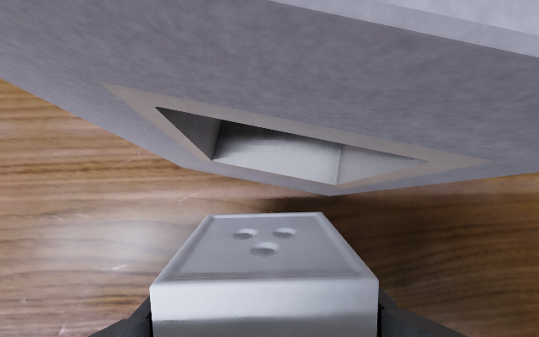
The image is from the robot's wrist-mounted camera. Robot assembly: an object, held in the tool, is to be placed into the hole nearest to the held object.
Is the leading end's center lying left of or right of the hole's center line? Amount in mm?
0 mm
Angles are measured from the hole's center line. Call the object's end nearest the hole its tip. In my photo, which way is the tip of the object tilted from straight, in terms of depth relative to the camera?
Toward the camera
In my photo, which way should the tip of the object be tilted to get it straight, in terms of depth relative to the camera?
Away from the camera
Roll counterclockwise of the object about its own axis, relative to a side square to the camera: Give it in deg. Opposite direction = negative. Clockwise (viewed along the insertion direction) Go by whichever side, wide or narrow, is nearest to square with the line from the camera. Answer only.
+0.4
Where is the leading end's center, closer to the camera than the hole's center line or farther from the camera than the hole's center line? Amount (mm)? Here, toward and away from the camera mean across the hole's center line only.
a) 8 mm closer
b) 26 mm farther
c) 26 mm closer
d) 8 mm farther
d
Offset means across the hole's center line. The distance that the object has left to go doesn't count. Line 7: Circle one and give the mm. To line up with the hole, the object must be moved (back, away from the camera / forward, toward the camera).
Forward, toward the camera, 8 mm
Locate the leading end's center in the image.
(265, 235)
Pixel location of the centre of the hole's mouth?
(280, 161)
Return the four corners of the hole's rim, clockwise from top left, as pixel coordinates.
(152, 105), (432, 161), (335, 185), (211, 160)
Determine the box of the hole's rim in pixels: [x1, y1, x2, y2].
[152, 105, 432, 185]
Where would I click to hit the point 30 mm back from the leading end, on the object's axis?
(266, 317)
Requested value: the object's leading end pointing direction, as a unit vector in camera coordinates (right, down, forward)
[-0.02, -0.99, -0.11]
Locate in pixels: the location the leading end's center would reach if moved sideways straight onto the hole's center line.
(265, 239)
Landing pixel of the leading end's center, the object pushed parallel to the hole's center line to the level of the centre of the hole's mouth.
(278, 165)
